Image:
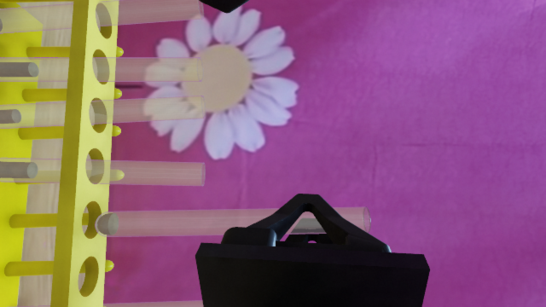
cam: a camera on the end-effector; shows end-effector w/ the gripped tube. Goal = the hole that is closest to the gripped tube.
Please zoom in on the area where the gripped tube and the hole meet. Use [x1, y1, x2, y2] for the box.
[30, 167, 170, 307]
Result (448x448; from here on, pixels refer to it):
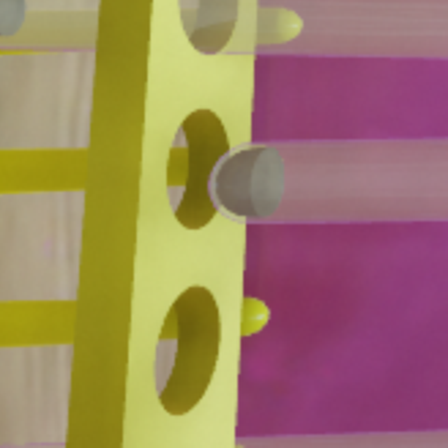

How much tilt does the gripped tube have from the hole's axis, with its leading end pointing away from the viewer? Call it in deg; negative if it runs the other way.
2

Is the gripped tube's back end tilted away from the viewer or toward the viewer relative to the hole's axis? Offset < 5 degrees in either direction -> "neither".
neither

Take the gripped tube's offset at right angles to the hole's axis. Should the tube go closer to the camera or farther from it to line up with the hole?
Farther

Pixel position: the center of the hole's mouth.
[199, 168]

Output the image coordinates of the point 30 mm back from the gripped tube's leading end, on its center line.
[375, 180]

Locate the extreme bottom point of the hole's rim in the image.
[195, 230]

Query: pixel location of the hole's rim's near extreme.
[166, 169]

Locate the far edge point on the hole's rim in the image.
[229, 168]

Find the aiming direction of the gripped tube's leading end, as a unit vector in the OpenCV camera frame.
[-1.00, 0.02, 0.02]

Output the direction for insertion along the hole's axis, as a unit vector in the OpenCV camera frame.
[-1.00, 0.03, -0.02]

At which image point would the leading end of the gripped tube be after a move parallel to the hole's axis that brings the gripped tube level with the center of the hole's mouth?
[193, 183]

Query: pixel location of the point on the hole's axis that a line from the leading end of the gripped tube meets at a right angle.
[220, 167]
